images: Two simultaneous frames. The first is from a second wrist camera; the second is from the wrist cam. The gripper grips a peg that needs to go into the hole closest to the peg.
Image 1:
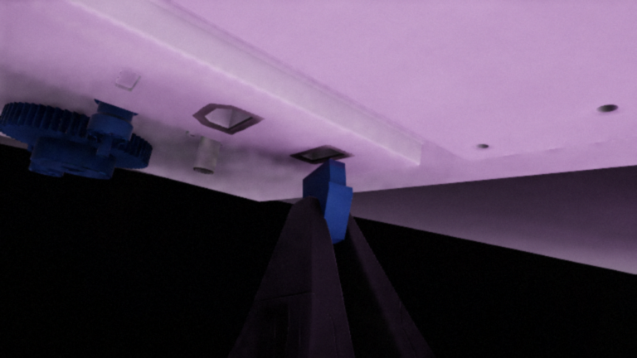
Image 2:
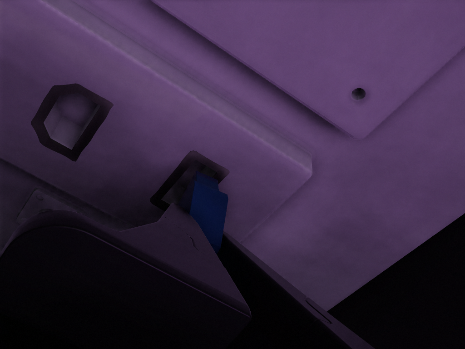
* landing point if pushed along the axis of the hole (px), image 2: [194, 189]
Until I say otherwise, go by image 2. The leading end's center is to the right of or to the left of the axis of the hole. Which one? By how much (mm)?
right, 2.0 mm
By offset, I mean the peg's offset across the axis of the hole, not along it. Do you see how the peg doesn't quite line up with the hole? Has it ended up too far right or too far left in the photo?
It's ended up too far right.
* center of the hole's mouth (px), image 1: [320, 155]
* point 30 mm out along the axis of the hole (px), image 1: [307, 238]
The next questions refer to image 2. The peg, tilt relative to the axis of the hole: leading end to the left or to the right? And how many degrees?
left, 6°
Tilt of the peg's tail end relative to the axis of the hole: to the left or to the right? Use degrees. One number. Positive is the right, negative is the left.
6
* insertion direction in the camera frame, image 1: [0.15, -0.96, 0.24]
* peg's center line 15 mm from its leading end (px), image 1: [324, 210]
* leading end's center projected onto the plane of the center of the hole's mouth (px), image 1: [325, 157]
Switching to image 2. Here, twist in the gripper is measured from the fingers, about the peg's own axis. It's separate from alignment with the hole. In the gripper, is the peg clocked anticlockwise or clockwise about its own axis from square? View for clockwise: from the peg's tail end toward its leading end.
anticlockwise
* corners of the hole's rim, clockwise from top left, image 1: [296, 156], [329, 148], [346, 154], [312, 162]
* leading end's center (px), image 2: [192, 202]
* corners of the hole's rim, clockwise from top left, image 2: [195, 159], [218, 172], [180, 213], [158, 201]
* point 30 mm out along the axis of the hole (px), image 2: [172, 267]
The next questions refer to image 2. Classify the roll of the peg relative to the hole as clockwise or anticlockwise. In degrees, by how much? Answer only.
anticlockwise, 8°
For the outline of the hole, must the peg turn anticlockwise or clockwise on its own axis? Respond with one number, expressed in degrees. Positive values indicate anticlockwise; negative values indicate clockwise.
-8
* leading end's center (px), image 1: [323, 171]
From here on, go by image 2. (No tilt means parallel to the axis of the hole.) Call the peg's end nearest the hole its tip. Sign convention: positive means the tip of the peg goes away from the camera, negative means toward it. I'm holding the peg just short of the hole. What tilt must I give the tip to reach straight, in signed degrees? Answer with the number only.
-14
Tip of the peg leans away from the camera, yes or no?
Yes
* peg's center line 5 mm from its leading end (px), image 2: [192, 211]
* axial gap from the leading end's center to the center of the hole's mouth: 5.5 mm
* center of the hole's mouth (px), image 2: [187, 187]
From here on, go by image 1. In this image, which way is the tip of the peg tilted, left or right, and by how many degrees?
Left, 9 degrees
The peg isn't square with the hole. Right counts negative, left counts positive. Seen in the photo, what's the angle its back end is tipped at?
-9°
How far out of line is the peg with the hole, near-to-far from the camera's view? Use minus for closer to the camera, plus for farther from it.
+0.8 mm
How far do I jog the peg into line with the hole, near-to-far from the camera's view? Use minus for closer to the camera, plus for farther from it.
-0.8 mm
